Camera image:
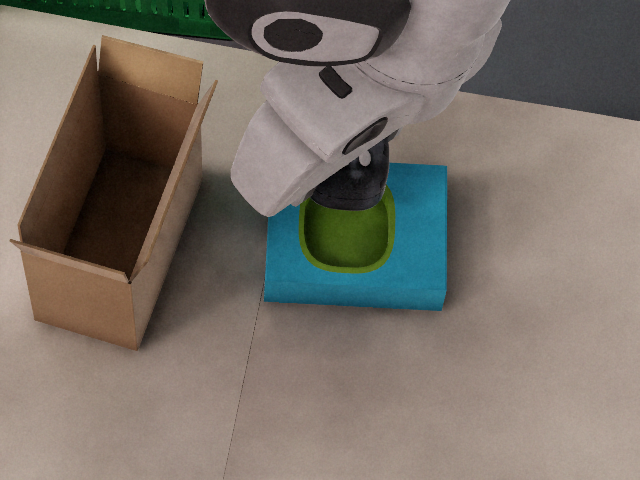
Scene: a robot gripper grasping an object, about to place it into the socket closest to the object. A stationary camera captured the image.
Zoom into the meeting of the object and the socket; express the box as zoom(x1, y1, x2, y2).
zoom(190, 50, 450, 310)
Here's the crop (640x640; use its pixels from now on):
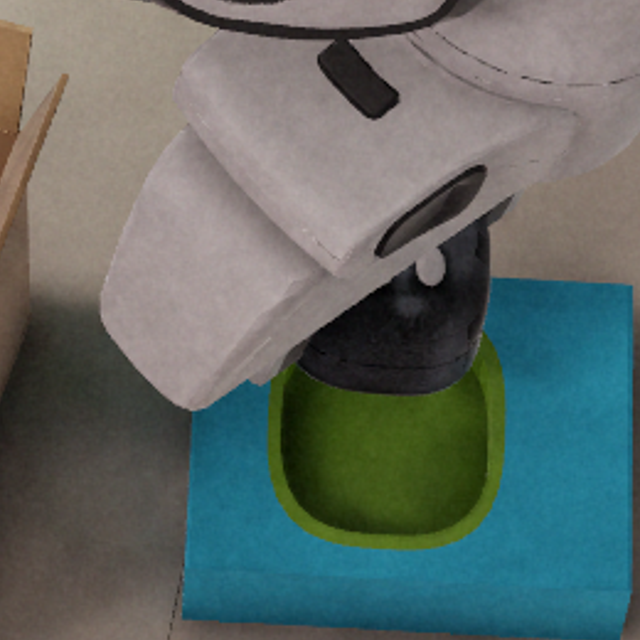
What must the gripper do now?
Tilt the object's tail end 2° to the left and 10° toward the viewer, pivoting on its lower end. Move the object 6.1 mm to the right and 20.3 mm toward the viewer. Then push it straight in.
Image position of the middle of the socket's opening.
x=386, y=422
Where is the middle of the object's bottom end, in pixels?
x=379, y=301
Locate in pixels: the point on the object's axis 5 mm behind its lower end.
x=381, y=290
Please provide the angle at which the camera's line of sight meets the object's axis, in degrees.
39°
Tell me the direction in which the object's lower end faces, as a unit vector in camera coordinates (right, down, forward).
[-0.11, 0.60, 0.79]
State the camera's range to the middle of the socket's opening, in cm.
137.8 cm
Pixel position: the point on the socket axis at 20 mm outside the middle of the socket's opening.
x=391, y=387
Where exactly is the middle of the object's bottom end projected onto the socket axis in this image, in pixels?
x=393, y=370
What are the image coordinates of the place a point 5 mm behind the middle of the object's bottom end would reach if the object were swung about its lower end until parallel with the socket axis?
x=380, y=292
